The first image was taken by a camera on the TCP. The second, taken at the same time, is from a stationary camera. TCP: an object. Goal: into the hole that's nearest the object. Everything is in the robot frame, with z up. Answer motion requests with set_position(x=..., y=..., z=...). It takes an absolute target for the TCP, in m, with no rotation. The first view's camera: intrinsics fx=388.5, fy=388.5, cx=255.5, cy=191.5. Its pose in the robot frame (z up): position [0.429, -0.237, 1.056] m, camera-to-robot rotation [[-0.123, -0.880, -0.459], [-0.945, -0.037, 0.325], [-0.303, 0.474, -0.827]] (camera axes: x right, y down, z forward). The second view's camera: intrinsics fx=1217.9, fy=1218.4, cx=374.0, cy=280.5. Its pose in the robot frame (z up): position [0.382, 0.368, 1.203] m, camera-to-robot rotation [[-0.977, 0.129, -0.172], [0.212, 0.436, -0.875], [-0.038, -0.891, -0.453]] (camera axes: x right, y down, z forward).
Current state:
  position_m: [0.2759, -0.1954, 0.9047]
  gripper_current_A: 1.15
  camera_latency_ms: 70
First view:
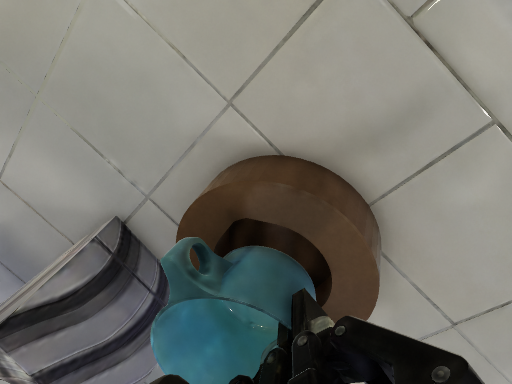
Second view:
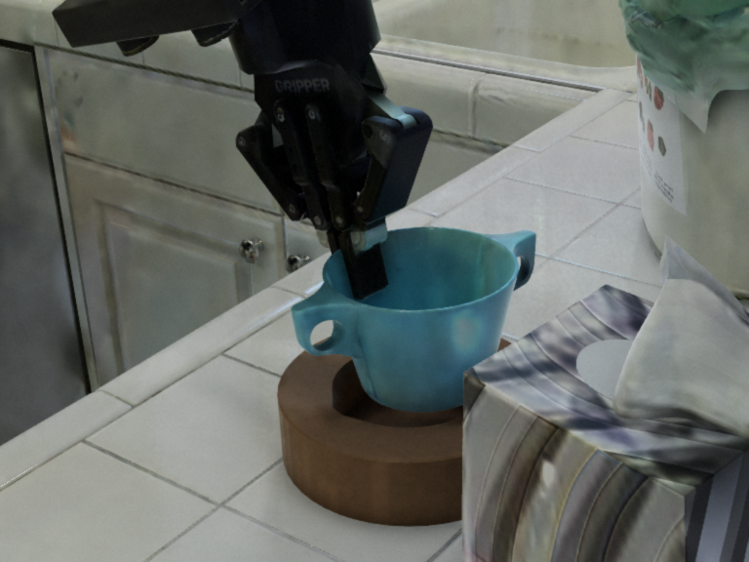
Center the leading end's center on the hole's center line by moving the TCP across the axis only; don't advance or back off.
set_position(x=0.2834, y=-0.1984, z=0.9047)
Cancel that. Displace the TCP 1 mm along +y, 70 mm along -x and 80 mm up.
set_position(x=0.2059, y=-0.1944, z=0.9847)
